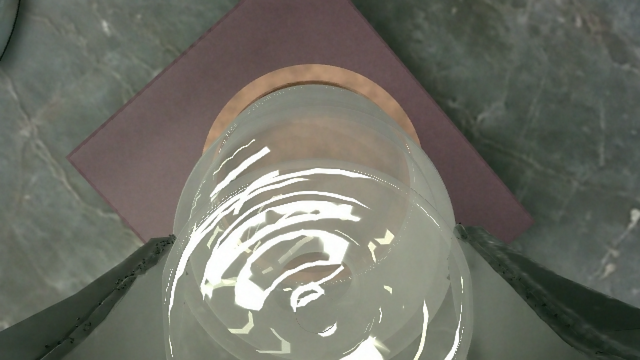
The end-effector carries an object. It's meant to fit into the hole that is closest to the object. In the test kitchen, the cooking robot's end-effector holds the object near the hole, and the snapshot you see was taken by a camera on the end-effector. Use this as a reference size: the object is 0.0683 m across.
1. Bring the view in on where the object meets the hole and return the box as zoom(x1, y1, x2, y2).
zoom(160, 0, 520, 360)
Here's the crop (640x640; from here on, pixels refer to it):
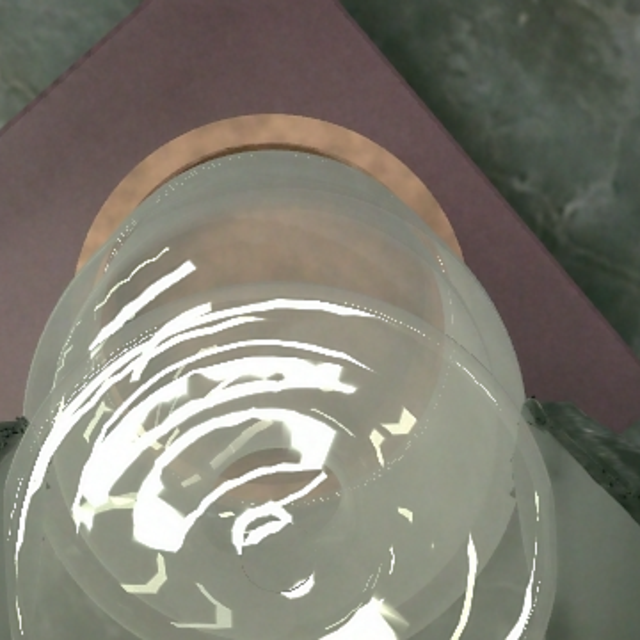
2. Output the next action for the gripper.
Swing the object's rear end 4.0° up in the image, pivoting on its leading end. Move the object 1 mm up in the image. Then push it straight in.
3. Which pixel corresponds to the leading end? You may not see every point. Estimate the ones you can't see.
(272, 335)
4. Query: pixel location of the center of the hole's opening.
(271, 316)
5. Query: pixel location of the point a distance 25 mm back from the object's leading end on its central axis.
(273, 366)
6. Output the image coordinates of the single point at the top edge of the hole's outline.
(271, 142)
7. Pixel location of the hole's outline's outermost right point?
(443, 315)
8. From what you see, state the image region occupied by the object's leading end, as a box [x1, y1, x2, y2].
[87, 149, 457, 512]
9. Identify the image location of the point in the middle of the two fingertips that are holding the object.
(273, 396)
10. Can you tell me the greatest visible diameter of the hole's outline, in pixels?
345
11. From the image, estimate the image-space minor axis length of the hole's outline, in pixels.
340
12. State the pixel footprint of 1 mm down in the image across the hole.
4.9
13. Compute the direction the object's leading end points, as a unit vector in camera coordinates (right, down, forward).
[-0.01, -0.19, 0.98]
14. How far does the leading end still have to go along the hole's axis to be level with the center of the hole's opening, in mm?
Can't tell exactly when looking along the axis: roughly 12 to 40 mm. A side view would help.
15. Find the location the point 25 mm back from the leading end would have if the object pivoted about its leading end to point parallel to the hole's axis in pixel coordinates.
(273, 356)
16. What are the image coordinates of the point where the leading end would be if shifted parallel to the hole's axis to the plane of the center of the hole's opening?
(272, 319)
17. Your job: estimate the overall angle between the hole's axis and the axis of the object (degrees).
4.0
